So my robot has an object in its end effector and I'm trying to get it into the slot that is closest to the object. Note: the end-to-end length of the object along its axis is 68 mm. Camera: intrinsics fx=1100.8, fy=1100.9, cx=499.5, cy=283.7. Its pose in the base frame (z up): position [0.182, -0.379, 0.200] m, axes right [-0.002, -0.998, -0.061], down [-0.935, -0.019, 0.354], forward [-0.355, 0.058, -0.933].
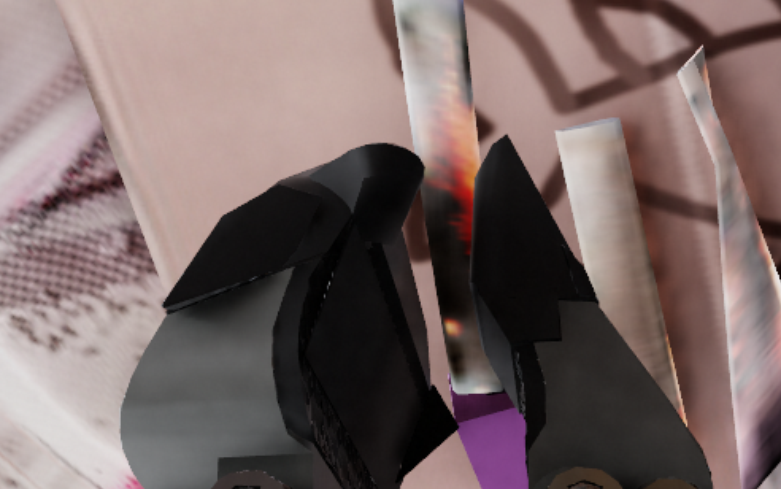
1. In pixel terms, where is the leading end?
[480, 390]
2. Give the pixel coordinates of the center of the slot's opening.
[506, 384]
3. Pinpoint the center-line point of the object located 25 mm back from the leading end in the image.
[464, 261]
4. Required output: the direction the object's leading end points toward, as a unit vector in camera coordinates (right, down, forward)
[0.08, 0.80, 0.60]
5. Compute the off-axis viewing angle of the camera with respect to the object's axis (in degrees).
47.8
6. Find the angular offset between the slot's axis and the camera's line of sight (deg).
44.1
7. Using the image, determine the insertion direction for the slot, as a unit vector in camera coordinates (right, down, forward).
[0.24, 0.72, 0.65]
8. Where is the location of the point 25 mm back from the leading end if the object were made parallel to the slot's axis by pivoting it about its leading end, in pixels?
[435, 274]
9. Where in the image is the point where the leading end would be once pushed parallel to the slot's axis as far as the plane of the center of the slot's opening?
[482, 397]
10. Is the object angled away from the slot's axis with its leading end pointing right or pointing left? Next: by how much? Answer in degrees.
10.4° left
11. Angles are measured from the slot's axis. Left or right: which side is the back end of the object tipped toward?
Right
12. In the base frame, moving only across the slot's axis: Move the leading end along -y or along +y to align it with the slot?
-y
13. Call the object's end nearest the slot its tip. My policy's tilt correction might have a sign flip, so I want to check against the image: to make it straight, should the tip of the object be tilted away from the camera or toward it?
The tip should be tilted away from the camera.
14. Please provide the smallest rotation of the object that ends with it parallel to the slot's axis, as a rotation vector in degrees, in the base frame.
[-2, -6, 9]
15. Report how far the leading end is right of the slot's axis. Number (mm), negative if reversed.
-4.3
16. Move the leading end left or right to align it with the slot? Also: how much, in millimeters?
4.3 mm right
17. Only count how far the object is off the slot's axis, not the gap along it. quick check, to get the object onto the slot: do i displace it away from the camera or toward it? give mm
away from the camera, 0.9 mm
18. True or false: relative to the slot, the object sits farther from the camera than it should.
False
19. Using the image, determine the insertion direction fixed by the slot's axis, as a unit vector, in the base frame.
[-0.90, -0.22, -0.37]
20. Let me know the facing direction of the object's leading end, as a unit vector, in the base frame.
[-0.96, -0.06, -0.28]
